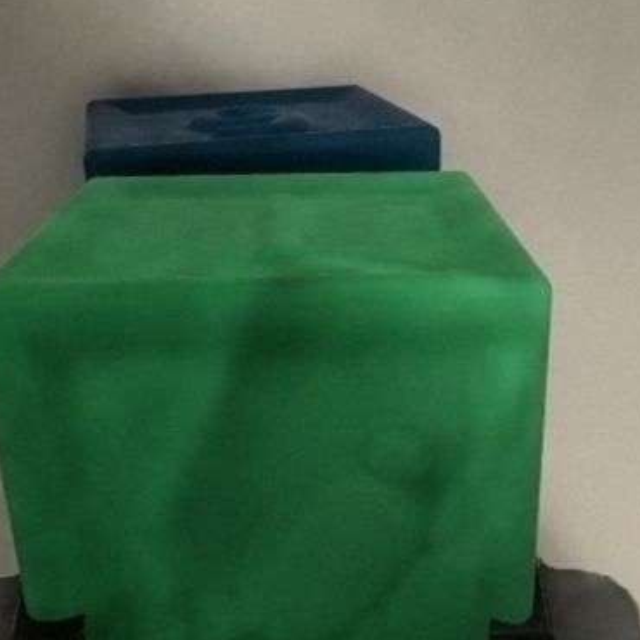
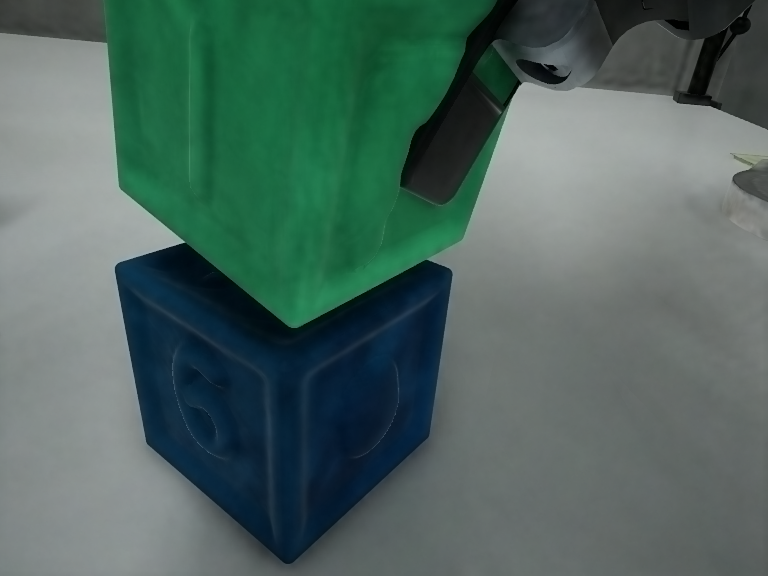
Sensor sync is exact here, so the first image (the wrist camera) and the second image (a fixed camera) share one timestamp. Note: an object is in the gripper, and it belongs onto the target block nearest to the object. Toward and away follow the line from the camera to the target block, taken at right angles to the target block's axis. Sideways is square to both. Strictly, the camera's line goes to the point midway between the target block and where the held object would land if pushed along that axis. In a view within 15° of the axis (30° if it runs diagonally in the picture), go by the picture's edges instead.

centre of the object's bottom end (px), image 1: (291, 347)
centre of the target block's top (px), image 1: (282, 308)
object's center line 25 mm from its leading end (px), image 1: (286, 418)
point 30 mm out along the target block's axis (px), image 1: (319, 383)
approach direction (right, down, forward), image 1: [-0.28, -0.40, 0.87]
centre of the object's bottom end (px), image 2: (300, 217)
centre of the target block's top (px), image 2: (290, 265)
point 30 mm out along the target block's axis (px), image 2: (290, 131)
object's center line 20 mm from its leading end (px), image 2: (313, 132)
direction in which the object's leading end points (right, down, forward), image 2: [-0.22, 0.78, 0.58]
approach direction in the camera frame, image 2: [-0.08, 0.88, 0.47]
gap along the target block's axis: 11.0 mm
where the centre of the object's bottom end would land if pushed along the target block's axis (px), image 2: (300, 262)
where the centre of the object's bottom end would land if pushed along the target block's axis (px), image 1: (279, 322)
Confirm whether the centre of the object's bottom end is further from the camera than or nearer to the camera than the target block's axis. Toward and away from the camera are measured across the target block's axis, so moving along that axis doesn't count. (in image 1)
further
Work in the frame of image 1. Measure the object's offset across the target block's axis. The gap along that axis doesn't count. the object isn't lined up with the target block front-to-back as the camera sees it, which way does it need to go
forward, toward the camera
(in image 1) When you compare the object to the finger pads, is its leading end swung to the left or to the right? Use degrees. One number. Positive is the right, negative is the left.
1.7
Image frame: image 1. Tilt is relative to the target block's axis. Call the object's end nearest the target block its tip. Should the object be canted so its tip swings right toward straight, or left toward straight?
Left
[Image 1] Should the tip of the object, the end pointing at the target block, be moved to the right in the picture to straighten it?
No
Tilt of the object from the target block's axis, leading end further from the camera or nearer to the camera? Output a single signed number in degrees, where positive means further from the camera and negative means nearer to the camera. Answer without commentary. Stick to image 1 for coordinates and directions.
5.4
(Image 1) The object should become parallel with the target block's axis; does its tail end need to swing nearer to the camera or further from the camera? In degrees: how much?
5.4 degrees further
